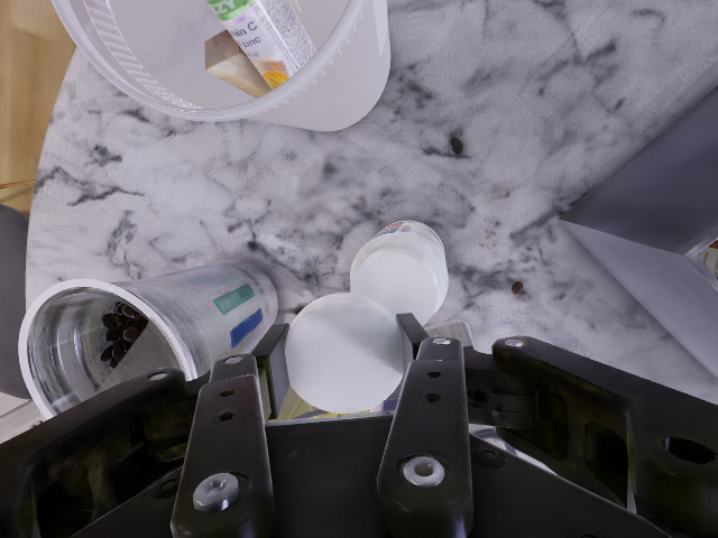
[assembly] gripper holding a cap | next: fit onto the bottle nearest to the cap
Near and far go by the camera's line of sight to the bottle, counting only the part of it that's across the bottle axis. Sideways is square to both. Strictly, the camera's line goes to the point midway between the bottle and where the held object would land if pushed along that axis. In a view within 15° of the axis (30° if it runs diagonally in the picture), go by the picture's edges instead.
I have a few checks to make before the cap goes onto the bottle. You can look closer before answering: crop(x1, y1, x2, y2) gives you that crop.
crop(270, 220, 500, 450)
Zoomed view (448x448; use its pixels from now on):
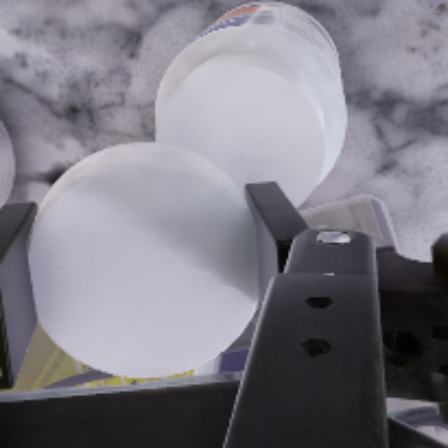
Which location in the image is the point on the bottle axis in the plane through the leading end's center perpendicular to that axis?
[221, 193]
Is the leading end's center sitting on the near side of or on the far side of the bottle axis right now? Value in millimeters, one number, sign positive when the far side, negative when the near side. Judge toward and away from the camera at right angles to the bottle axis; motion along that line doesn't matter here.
+18.5
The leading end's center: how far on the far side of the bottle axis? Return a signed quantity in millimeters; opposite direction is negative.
+18.5
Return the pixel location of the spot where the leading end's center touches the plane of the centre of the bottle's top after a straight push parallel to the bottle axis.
[173, 196]
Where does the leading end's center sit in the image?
[145, 249]
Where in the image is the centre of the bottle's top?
[238, 148]
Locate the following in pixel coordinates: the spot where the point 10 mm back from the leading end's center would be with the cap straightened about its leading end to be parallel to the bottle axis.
[132, 272]
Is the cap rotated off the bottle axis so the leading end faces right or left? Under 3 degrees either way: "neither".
Left
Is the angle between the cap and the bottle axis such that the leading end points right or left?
Left
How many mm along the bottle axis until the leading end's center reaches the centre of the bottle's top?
29.4 mm
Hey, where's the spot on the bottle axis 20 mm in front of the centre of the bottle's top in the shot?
[227, 177]
